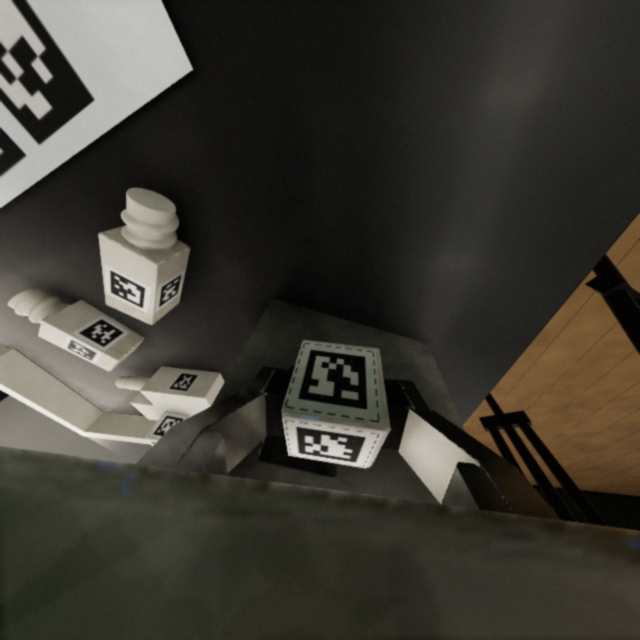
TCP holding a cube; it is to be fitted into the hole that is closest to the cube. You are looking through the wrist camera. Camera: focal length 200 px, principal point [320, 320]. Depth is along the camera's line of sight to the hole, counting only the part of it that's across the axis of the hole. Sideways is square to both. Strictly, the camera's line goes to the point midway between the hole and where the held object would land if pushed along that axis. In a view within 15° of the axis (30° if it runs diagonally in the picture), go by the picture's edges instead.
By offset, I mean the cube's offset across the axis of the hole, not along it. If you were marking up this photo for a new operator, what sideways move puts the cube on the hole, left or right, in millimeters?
Left, 8 mm
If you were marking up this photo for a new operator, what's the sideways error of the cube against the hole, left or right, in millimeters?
Right, 8 mm
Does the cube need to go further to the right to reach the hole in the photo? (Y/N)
N
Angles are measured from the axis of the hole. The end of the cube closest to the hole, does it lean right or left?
It leans right.
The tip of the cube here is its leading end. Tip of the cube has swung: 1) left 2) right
2
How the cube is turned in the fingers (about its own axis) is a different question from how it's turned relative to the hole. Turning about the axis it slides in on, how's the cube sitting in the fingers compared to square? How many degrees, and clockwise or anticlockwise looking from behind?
2.0 degrees clockwise
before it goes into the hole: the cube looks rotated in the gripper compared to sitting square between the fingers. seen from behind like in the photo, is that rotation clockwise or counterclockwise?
clockwise
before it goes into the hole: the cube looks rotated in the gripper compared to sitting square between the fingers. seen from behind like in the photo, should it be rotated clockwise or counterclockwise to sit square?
counterclockwise
